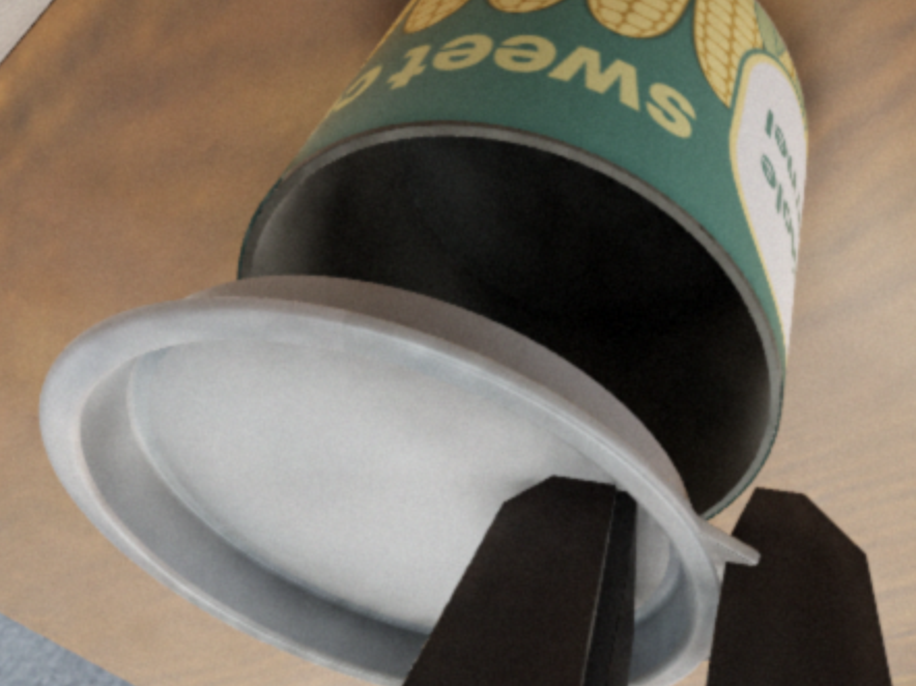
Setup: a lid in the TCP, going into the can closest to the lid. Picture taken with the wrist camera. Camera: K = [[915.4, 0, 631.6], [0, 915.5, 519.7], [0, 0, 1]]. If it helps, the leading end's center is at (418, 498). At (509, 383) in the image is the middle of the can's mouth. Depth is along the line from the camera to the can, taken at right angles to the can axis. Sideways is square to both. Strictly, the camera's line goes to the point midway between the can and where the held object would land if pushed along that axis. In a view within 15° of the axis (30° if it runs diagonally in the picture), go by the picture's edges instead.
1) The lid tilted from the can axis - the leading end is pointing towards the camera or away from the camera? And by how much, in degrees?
towards, 4 degrees

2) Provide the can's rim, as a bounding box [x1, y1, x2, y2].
[251, 137, 769, 543]

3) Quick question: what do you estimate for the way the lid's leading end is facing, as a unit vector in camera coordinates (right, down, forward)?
[0.19, -0.81, 0.56]

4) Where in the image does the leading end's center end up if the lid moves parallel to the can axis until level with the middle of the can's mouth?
(471, 369)

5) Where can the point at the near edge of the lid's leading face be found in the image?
(483, 312)

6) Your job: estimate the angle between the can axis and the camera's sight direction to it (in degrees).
46 degrees

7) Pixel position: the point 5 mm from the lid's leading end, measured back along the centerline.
(402, 537)
